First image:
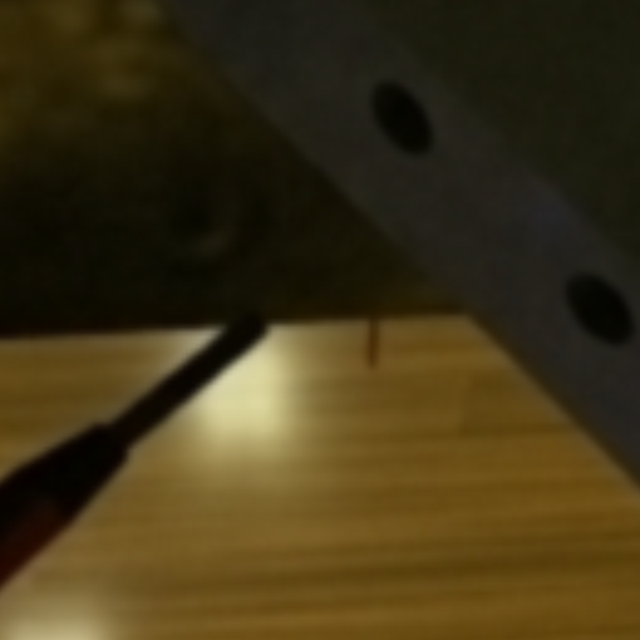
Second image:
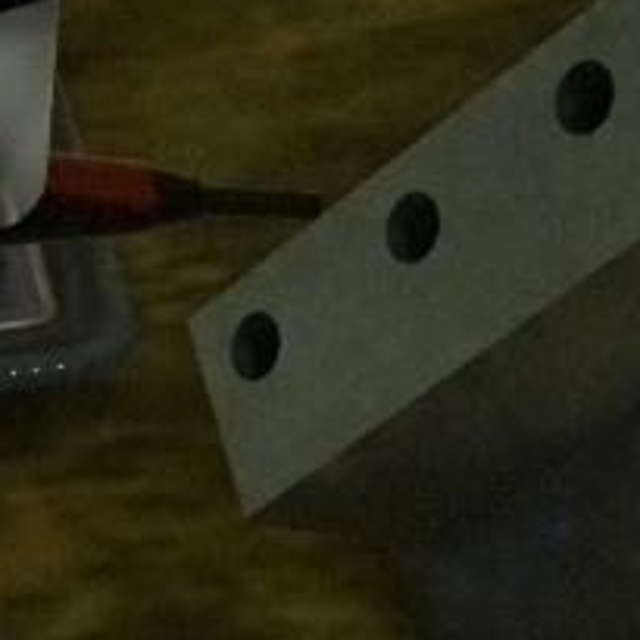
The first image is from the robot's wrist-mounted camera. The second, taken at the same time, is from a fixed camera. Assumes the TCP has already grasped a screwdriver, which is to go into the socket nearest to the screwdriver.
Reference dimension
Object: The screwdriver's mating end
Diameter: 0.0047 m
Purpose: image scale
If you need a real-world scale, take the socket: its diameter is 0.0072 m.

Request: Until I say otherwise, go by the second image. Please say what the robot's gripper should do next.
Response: Tilt the screwdriver's back end 5.8° toward the top of the picture and 4.2° to the far side, pivoting on its leading end. Move the screwdriver 6.8 mm to the far side. Then guide it straight in.
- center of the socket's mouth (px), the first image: (401, 118)
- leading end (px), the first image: (258, 321)
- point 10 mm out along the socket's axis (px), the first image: (315, 184)
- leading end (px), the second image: (312, 206)
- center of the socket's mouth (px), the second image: (412, 227)
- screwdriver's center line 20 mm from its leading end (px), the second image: (162, 196)
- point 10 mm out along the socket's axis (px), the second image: (341, 211)
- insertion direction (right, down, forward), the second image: [0.78, 0.12, 0.62]
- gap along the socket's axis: 20.4 mm
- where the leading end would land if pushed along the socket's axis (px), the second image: (461, 239)
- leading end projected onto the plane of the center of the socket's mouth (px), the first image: (431, 186)
